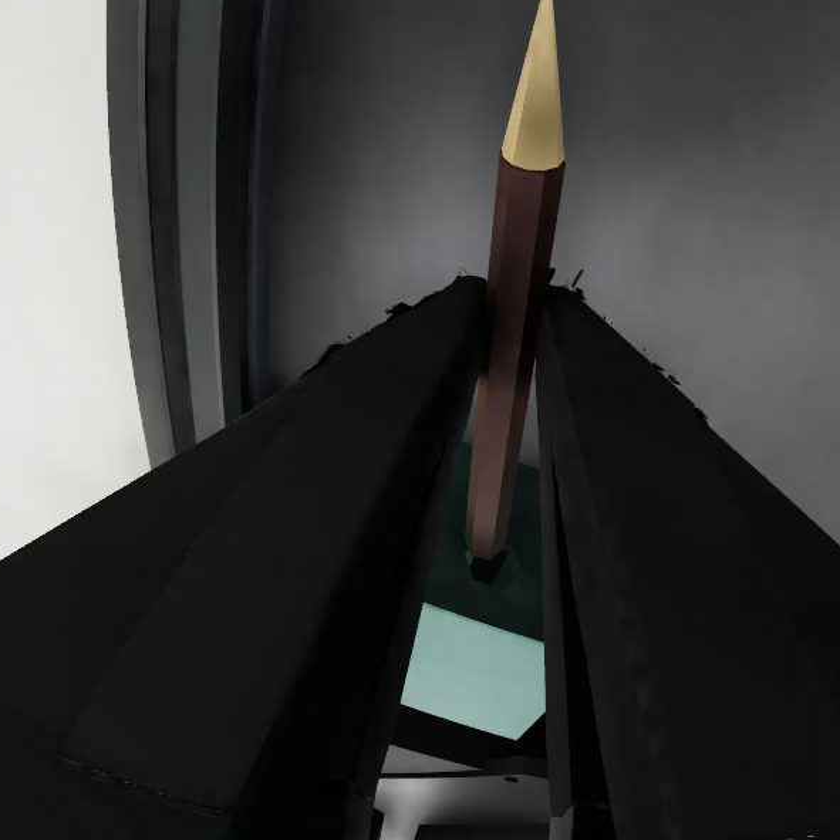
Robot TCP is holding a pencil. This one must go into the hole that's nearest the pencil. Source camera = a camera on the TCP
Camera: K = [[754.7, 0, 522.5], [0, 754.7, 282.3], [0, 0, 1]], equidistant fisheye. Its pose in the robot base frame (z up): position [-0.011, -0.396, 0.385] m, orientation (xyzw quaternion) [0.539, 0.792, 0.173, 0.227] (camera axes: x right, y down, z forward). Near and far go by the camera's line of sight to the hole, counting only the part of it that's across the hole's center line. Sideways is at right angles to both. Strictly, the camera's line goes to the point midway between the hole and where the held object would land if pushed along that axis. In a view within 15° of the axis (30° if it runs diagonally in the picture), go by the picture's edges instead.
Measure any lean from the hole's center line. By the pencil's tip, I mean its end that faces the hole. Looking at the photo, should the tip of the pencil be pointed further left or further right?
It should be pointed further left.
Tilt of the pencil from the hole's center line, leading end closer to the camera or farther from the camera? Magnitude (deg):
farther, 9 deg
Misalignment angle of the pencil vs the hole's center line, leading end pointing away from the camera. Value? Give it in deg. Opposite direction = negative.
9
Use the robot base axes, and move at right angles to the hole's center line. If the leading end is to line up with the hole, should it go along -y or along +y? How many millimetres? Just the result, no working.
+y, 2.5 mm
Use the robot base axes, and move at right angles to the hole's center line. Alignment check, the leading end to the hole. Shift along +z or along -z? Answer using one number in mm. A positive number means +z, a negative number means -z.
2.7
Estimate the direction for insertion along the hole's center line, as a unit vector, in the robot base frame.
[1.00, 0.00, 0.00]
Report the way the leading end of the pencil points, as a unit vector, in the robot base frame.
[0.97, 0.19, -0.11]
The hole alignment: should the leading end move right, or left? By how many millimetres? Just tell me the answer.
right, 3.0 mm
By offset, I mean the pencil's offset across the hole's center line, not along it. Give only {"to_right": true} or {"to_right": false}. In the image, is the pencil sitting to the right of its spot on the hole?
{"to_right": false}
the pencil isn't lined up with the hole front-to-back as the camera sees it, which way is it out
back, away from the camera
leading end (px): (484, 544)
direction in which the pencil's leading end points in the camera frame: [-0.11, 0.77, 0.63]
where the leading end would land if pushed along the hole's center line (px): (483, 546)
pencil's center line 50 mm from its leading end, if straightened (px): (592, 331)
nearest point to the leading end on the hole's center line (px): (494, 560)
